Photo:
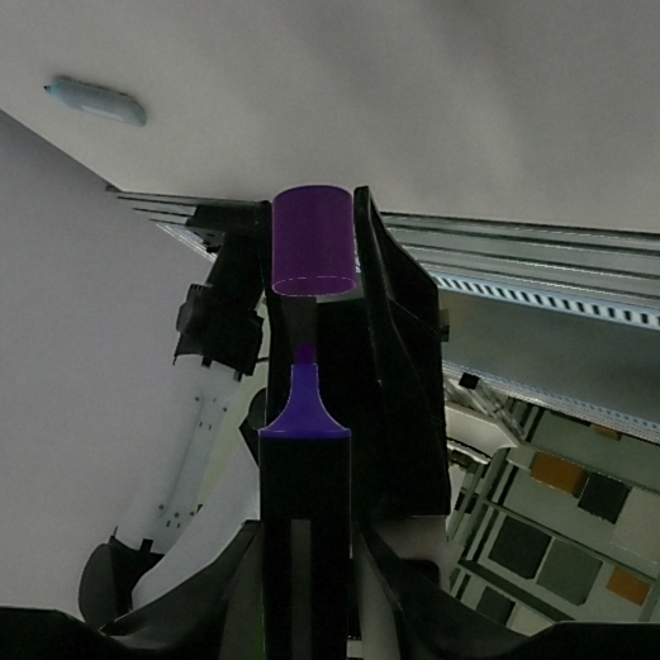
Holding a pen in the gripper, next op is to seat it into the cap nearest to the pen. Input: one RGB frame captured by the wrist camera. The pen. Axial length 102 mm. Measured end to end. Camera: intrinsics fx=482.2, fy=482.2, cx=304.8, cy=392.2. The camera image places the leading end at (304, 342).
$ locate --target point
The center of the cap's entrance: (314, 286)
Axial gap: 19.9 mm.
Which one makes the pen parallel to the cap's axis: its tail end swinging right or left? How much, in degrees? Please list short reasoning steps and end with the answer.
Leading end at (304, 342)
50 mm back along its center line: (305, 509)
If it were straight, that would be at (307, 515)
The difference has a component of 2.5 px left
At about 3.45 px/mm, that's 2.5 / 3.45 = 0.7 mm
Its tail end leans asin(0.7 / 50) = 1° that way, so its leading end points right
Answer: right, 1°

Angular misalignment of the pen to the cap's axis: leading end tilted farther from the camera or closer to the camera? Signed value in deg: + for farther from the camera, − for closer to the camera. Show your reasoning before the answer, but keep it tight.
If it were straight, the pen would be seen about 75° from end-on
It's seen about 85° from end-on
Its tail end leans 85 - 75 = 10° farther from the camera, so its leading end points closer to the camera
Answer: -10

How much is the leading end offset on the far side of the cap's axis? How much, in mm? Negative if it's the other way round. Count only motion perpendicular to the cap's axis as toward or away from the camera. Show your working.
Leading end at (304, 342), cap at (314, 286)
Gap along the axis ≈ 19.9 mm
Pushed straight in, it lands at (303, 278)
Its miss has a component of 8.6 px closer to the camera
Scale that way ≈ 1.24 px/mm
Offset = 8.6 / 1.24 = 6.9 mm
Answer: -6.9
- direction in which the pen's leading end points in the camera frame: [0.00, -1.00, -0.01]
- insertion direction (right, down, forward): [-0.02, -0.99, 0.16]
